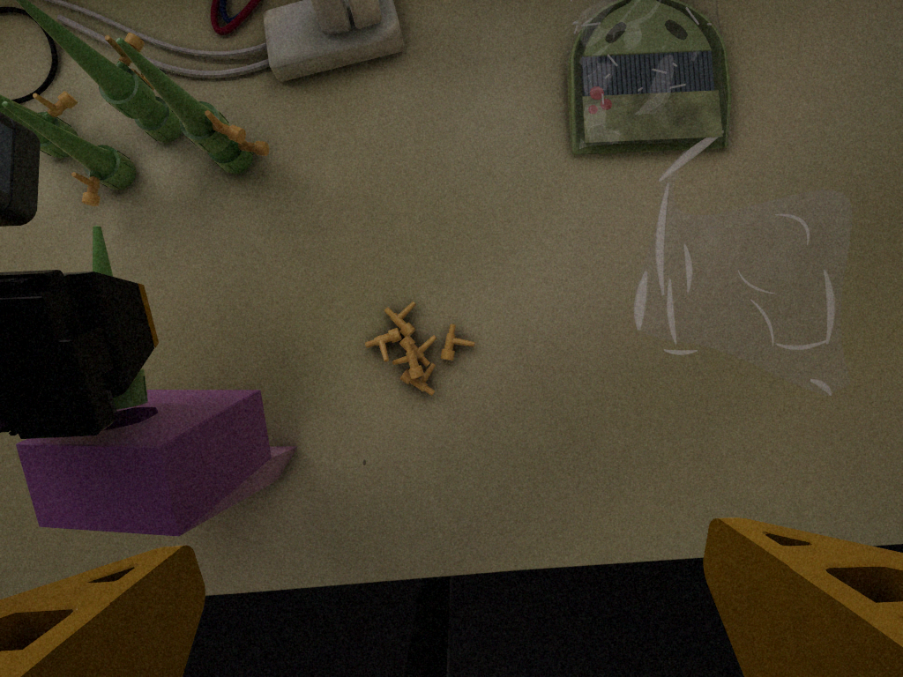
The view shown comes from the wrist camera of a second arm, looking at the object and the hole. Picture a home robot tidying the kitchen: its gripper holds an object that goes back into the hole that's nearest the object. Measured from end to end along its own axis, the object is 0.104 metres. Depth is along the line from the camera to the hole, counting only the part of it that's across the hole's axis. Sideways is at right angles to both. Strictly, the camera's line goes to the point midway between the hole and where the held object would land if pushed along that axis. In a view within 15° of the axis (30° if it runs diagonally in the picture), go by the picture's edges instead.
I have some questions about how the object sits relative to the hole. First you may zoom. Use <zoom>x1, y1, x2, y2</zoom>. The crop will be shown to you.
<zoom>10, 240, 270, 500</zoom>
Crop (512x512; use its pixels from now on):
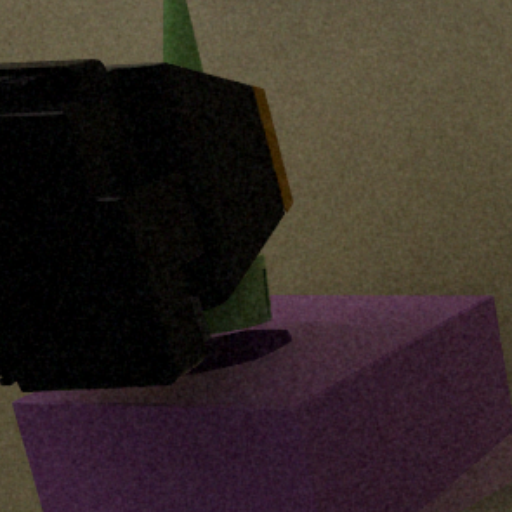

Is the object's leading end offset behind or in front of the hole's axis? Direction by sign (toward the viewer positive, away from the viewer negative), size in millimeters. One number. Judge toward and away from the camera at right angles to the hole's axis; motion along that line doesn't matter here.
+2.5

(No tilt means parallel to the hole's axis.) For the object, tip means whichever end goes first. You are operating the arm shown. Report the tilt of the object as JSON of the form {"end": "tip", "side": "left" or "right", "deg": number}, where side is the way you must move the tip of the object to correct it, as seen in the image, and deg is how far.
{"end": "tip", "side": "right", "deg": 5}

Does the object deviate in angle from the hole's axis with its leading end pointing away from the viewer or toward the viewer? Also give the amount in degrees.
6 deg toward

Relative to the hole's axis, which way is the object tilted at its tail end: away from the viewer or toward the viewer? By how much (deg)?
6 deg away

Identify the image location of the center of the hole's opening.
(223, 350)

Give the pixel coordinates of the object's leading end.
(213, 326)

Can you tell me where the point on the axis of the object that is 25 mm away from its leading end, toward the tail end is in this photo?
(203, 243)

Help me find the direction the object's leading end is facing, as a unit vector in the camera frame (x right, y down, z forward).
[0.06, 1.00, 0.07]

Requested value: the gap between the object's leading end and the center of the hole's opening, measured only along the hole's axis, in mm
8.6

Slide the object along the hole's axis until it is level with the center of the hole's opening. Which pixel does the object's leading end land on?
(219, 354)

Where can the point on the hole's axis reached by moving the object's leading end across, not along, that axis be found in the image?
(217, 323)

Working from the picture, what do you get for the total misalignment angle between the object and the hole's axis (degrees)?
8
